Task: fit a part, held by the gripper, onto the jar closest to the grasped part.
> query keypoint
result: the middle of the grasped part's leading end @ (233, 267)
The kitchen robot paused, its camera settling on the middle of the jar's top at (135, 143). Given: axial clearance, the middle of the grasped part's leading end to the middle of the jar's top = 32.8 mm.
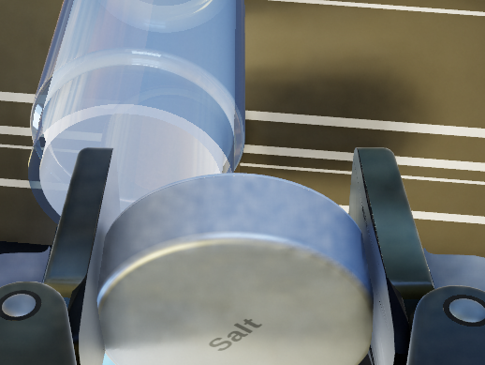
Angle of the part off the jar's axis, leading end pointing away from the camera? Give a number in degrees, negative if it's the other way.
0
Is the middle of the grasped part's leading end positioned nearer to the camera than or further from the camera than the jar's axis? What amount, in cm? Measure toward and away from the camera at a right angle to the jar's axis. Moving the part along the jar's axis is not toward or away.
0.39 cm nearer
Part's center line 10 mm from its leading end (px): (233, 316)
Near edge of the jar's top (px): (137, 57)
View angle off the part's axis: 51°
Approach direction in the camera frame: [0.07, -0.68, 0.73]
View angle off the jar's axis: 42°
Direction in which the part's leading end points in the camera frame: [0.05, -0.68, 0.73]
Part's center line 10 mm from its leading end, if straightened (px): (232, 316)
